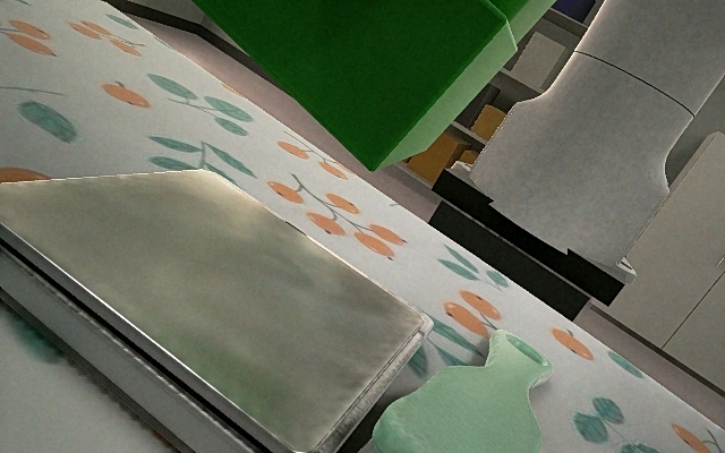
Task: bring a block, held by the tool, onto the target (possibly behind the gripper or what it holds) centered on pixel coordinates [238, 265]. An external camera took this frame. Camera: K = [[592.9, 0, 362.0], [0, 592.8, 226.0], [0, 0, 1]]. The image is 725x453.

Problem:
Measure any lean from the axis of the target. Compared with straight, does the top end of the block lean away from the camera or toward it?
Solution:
toward
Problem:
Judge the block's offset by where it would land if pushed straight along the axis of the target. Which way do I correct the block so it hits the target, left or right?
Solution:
right
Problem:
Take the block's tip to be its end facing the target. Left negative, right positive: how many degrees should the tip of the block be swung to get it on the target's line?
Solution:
11°
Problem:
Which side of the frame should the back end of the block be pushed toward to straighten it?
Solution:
Left
